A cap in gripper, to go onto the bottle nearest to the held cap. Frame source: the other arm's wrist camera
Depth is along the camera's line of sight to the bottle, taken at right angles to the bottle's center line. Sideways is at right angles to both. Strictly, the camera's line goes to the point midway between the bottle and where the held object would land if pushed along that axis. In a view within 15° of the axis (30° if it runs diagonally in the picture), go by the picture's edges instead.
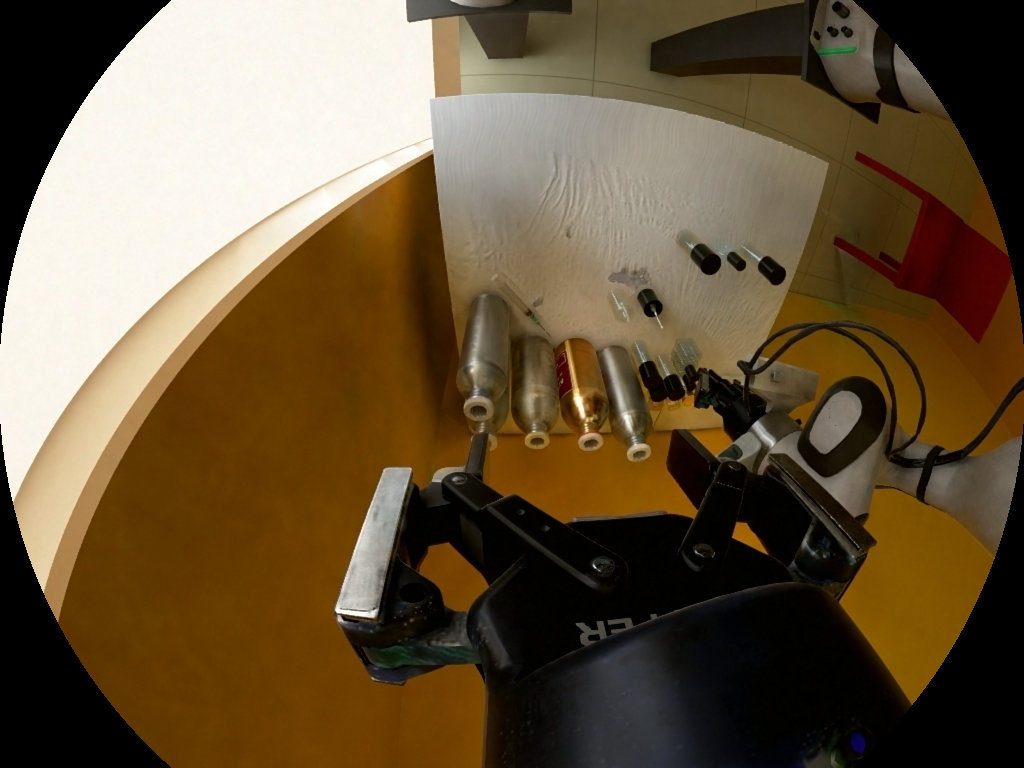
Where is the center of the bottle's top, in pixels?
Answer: (695, 363)

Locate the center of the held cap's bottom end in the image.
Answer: (701, 371)

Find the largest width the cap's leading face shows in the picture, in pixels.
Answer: 11

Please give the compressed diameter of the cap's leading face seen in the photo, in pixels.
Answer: 6

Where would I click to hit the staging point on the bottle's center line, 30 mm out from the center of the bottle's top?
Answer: (701, 375)

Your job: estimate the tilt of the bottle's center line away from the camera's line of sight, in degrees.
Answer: 48

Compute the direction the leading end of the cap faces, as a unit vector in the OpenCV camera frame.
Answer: [0.03, -0.81, 0.59]

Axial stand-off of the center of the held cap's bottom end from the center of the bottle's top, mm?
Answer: 18.4 mm

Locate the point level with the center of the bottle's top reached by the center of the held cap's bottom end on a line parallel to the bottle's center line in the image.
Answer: (698, 364)

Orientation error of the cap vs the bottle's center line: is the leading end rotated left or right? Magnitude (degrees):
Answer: Unclear from this view: somewhere between 4° left and 25° right. I'd look again from closer, or from another side.

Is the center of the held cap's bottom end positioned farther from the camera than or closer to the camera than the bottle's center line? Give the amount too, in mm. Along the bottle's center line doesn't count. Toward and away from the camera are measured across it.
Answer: Can't tell exactly from this view: probably between 0.0 mm and 11.0 mm farther. A closer look or another angle would help.

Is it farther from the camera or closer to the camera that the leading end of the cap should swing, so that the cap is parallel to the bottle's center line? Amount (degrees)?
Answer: Can't tell exactly from this view: probably between 1° farther and 30° farther. I'd look again from closer, or from another side.
